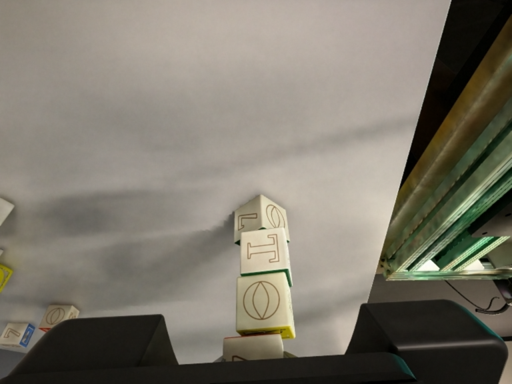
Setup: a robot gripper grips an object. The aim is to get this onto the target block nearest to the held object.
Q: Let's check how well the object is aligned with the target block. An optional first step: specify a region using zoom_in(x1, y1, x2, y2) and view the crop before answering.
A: zoom_in(160, 214, 330, 384)
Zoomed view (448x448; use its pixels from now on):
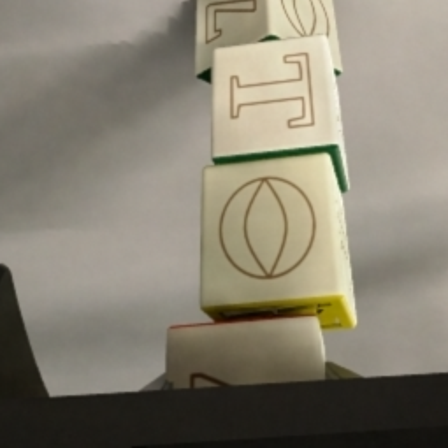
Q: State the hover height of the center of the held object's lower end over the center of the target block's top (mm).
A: 2.2
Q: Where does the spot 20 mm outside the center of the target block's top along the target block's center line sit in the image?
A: [289, 435]
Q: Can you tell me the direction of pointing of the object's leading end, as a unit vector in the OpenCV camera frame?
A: [-0.06, -0.76, 0.65]
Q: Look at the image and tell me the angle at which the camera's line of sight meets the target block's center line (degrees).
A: 79
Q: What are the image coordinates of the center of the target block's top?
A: [282, 320]
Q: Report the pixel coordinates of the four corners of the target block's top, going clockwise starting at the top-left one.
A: [197, 310], [345, 297], [358, 328], [230, 339]
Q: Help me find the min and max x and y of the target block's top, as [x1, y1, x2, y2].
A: [197, 297, 358, 339]
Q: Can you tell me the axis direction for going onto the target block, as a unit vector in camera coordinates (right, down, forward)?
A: [-0.04, -0.76, 0.65]
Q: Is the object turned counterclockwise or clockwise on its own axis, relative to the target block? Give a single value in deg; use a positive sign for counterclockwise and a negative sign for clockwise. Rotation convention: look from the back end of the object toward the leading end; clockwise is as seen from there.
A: -5
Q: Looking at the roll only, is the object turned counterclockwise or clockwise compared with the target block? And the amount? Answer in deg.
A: 5° clockwise
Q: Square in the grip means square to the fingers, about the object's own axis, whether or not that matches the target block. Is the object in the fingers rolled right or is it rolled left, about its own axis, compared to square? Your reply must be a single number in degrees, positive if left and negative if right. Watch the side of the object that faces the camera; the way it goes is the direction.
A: 8
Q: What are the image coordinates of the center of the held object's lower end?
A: [250, 333]
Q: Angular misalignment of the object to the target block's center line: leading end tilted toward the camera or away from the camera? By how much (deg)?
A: 0°
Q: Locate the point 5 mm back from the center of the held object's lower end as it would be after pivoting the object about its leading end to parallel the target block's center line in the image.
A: [251, 360]
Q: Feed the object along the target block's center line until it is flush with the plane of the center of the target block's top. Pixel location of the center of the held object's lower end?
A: [249, 321]
